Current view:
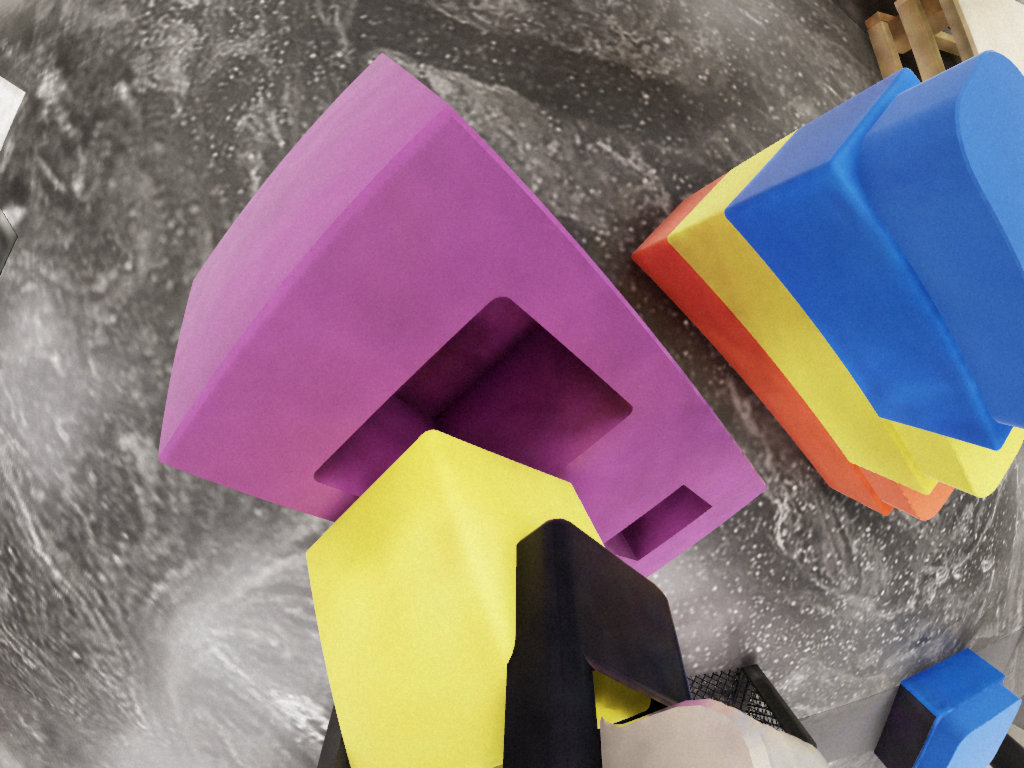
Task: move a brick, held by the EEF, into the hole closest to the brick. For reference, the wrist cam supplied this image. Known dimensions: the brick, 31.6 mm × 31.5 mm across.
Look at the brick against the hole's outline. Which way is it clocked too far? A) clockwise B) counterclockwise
B
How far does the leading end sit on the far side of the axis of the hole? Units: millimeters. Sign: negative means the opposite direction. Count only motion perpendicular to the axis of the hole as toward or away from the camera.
12.3
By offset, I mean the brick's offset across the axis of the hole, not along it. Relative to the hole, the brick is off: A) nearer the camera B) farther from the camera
B
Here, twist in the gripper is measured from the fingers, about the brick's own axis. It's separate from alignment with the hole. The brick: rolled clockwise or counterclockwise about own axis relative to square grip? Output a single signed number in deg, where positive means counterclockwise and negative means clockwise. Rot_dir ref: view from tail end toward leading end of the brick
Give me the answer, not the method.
0
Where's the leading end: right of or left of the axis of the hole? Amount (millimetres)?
Left, 10.0 mm
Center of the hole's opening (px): (486, 443)
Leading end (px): (441, 520)
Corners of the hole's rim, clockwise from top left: (308, 478), (501, 291), (636, 409), (477, 533)
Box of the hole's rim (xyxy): [308, 291, 636, 533]
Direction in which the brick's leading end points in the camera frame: [-0.35, -0.66, 0.66]
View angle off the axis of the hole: 53 degrees
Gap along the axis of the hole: 1.8 mm
